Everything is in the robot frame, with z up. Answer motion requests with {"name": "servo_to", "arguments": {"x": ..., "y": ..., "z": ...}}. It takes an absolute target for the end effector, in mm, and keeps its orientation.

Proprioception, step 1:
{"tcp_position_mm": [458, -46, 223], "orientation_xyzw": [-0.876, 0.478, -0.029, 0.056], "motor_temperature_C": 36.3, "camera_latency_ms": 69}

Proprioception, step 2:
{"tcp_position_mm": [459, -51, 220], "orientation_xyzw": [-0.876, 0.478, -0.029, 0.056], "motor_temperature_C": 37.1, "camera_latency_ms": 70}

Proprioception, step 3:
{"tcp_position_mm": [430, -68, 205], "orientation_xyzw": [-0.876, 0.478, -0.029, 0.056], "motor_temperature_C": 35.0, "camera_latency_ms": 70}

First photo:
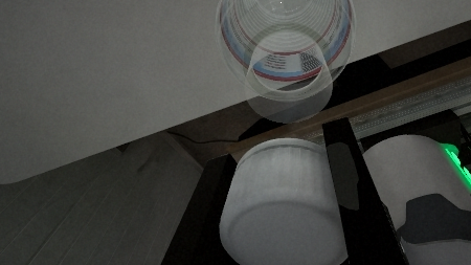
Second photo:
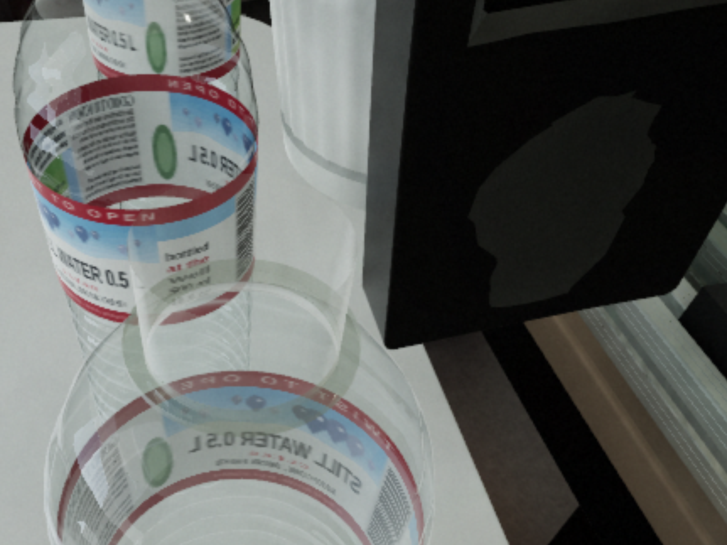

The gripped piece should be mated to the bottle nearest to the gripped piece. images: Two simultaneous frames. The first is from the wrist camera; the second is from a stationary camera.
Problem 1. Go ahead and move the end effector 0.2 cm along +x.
{"name": "servo_to", "arguments": {"x": 432, "y": -68, "z": 205}}
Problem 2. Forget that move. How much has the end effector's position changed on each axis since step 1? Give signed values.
[-28, -22, -18]
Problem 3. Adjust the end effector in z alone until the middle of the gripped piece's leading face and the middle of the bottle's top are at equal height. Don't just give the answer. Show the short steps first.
Now at [430, -68, 205]
Move by [0, 0, -29]
x: 430 + 0 = 430
y: -68 + 0 = -68
z: 205 - 29 = 176
=> {"name": "servo_to", "arguments": {"x": 430, "y": -68, "z": 176}}
